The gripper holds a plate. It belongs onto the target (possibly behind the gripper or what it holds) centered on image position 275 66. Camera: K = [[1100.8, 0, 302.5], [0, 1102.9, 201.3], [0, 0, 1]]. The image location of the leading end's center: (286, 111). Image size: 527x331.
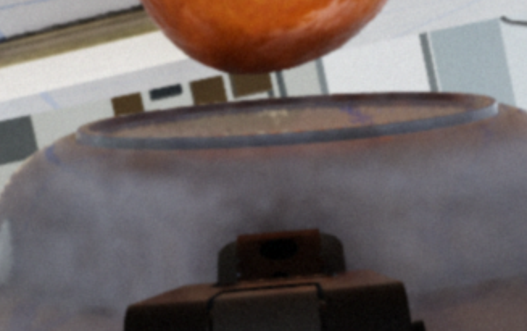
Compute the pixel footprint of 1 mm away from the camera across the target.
0.2
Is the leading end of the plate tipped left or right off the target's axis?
Right
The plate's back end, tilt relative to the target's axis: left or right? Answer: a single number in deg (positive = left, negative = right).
8
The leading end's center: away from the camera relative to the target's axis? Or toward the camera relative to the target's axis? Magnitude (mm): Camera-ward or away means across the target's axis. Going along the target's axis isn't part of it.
Can't tell exactly from this view: probably between 12 mm toward and 18 mm away. I'd look again from closer, or from another side.
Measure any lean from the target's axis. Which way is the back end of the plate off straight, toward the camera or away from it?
Away from the camera, by 6°.
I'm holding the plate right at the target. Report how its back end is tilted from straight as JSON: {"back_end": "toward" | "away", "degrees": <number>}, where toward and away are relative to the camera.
{"back_end": "away", "degrees": 6}
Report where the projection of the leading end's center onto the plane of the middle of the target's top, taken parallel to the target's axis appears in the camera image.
(276, 65)
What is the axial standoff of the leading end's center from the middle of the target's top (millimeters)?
12 mm
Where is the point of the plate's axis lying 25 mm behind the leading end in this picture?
(293, 210)
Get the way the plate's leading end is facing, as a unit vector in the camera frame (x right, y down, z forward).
[-0.07, -0.98, -0.17]
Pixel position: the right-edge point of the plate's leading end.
(493, 96)
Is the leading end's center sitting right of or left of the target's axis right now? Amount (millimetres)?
0 mm
